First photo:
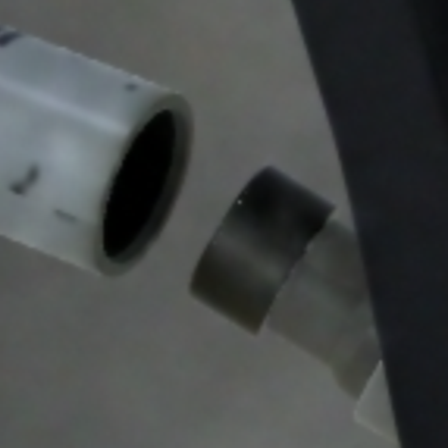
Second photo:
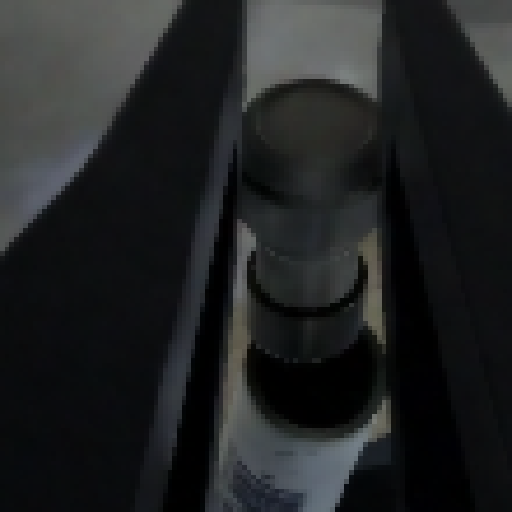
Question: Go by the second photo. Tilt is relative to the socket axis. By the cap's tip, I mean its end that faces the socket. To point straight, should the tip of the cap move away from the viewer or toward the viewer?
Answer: away
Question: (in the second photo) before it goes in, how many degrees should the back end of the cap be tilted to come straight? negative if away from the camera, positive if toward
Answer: +13°
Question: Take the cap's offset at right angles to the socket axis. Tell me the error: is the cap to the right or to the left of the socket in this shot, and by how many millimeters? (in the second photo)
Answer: To the left, 3 millimeters
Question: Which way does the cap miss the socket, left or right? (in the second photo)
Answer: left
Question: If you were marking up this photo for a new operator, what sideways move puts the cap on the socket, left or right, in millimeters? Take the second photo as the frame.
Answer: Right, 3 mm
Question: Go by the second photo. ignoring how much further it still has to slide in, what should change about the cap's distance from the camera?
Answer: make it closer
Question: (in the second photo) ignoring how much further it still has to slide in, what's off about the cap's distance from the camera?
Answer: it's too far
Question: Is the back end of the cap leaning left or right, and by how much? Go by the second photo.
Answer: Left, 11°
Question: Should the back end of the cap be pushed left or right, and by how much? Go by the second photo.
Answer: Right, 11°
